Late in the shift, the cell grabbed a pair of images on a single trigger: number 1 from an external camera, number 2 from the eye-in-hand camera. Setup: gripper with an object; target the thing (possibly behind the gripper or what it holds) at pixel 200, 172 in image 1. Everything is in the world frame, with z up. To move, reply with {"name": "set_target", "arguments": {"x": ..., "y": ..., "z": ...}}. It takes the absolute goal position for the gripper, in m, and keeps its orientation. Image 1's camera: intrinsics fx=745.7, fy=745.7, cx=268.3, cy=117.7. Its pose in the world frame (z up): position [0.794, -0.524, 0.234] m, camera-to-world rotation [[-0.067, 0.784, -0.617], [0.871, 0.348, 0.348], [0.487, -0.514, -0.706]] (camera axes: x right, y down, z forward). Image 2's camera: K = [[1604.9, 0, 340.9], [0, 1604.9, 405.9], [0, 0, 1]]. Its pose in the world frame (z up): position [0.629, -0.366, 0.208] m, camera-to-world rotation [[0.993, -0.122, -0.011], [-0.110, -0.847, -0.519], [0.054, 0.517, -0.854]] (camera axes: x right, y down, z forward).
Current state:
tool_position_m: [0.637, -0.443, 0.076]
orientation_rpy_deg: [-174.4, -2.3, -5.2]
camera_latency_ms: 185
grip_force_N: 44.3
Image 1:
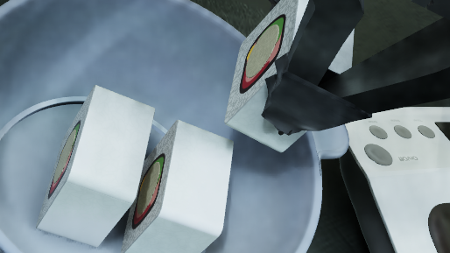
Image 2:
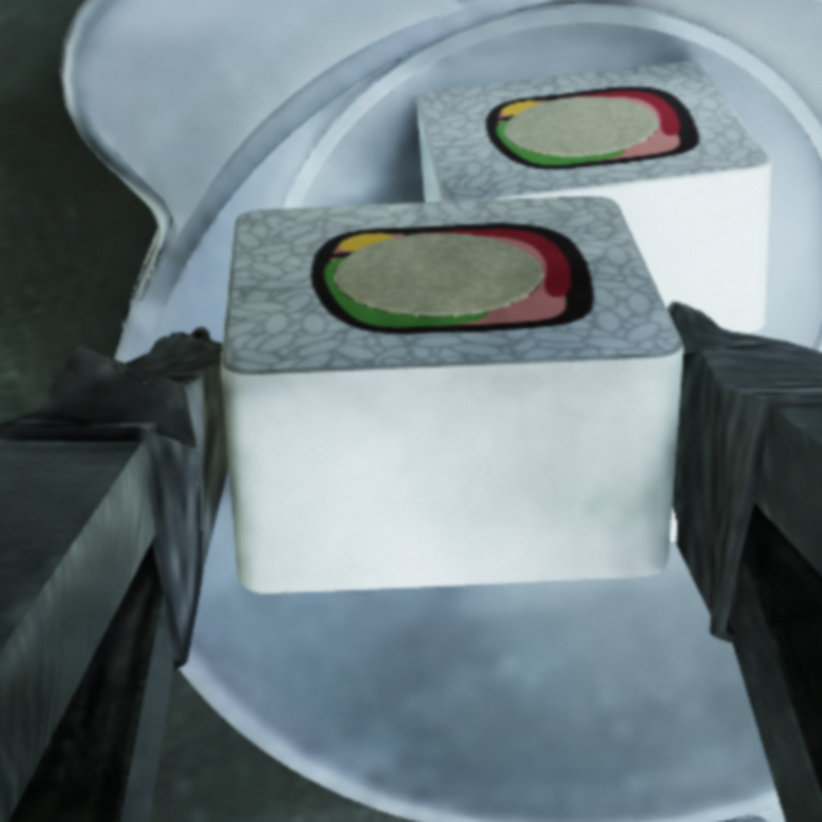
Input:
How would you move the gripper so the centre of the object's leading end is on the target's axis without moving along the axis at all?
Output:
{"name": "set_target", "arguments": {"x": 0.659, "y": -0.442, "z": 0.076}}
